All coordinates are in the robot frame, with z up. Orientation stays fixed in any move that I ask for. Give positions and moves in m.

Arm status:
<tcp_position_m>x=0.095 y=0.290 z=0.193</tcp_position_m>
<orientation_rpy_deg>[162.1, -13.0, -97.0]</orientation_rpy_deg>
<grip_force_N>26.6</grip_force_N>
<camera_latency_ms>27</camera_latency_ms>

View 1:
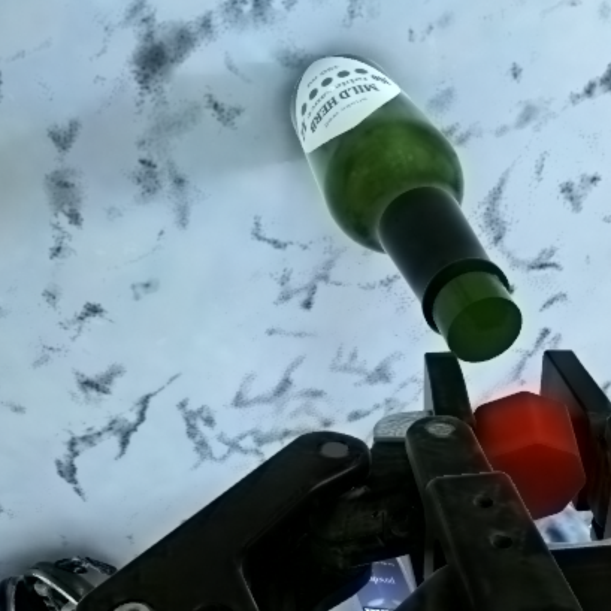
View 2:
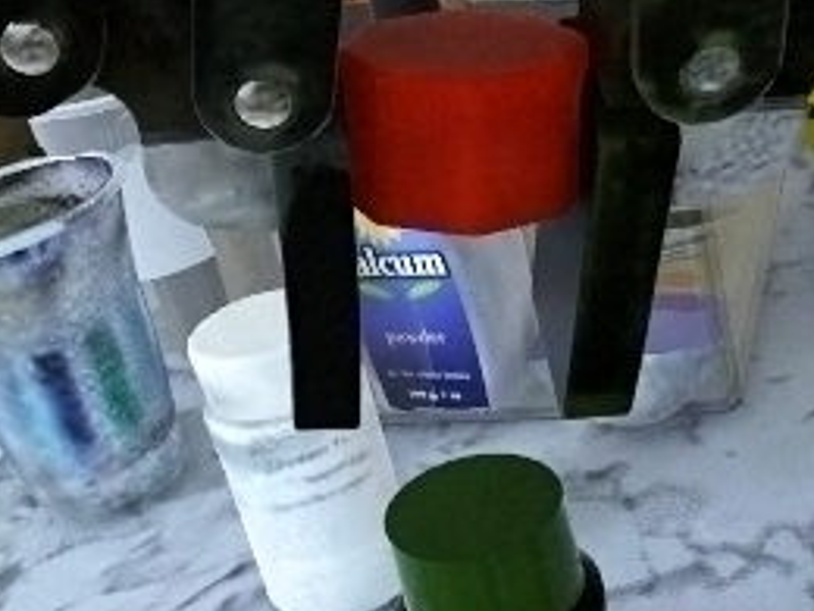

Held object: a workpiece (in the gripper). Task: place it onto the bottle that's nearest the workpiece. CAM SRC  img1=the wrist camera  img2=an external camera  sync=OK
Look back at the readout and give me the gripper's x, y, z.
x=0.095 y=0.290 z=0.193

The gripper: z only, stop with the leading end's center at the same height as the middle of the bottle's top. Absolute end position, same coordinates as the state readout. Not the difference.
x=0.095 y=0.290 z=0.156
